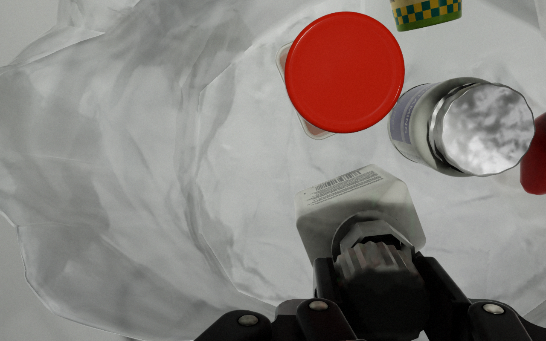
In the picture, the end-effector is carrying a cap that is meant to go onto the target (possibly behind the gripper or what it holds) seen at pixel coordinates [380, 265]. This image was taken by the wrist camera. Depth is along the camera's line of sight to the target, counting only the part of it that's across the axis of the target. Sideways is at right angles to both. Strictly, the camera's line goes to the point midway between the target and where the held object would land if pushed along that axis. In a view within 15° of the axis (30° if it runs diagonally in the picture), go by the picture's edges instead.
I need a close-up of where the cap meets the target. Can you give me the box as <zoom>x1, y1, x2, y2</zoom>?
<zoom>300, 181, 460, 341</zoom>
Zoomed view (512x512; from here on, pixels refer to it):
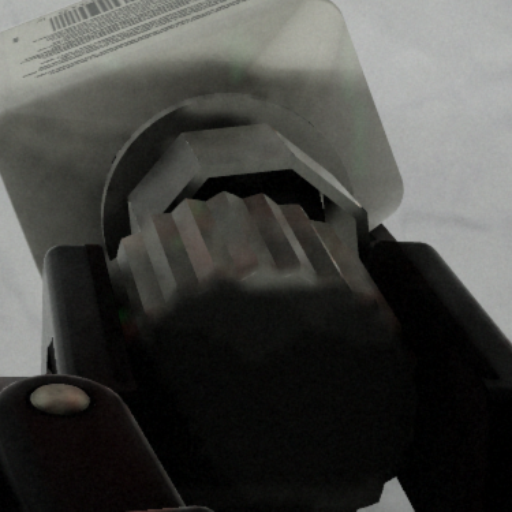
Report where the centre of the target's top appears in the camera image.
[259, 270]
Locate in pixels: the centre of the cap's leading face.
[229, 327]
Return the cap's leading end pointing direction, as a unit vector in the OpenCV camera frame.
[0.02, -0.21, 0.98]
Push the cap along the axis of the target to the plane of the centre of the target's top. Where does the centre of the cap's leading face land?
[226, 320]
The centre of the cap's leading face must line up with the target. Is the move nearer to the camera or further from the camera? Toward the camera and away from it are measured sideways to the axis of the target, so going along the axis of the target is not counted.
Nearer
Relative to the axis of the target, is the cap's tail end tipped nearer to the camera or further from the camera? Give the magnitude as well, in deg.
Further, 4°
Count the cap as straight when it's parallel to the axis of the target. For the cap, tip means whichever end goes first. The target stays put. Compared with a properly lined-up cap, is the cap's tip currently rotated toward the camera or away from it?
The tip is rotated 4° toward the camera.
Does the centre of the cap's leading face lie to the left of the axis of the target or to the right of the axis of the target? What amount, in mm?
Left, 6.1 mm
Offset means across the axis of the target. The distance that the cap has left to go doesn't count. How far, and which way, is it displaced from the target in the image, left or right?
6.1 mm left
